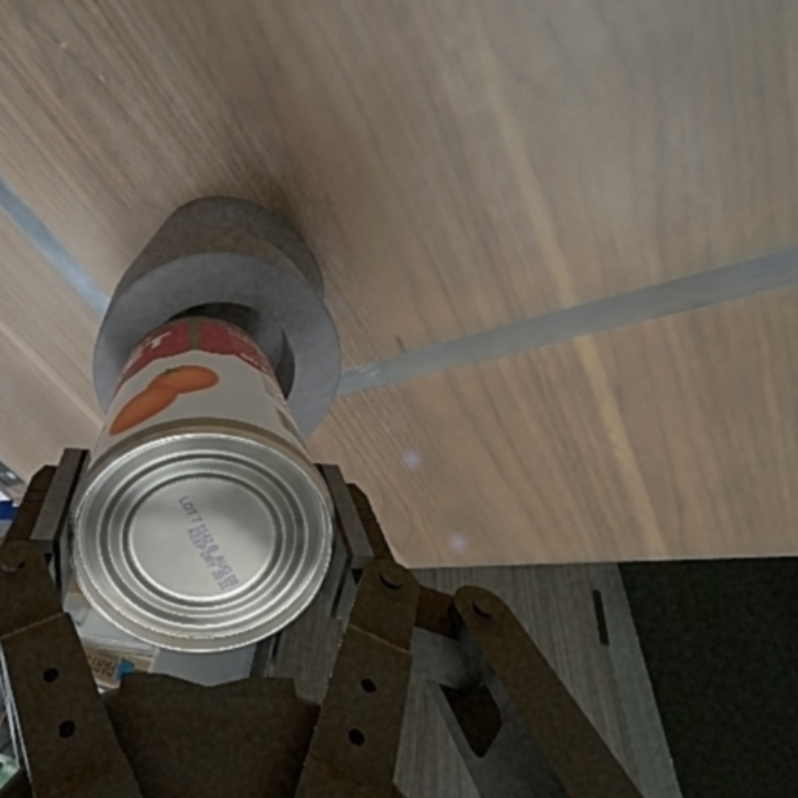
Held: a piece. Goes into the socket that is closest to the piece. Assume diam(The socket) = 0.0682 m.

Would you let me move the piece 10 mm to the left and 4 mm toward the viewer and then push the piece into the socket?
Not yet. That move goes the wrong way. Tilt the piece's rear end 7° away from the viewer, pivoting on its leading end. Shift the piece 10 mm to the right and 4 mm toward the viewer. Then slide it straight in.
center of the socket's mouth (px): (218,376)
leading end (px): (197,391)
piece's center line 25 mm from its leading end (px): (198,416)
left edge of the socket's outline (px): (140,383)
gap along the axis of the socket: 5 mm
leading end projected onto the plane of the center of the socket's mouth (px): (197,385)
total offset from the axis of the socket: 10 mm
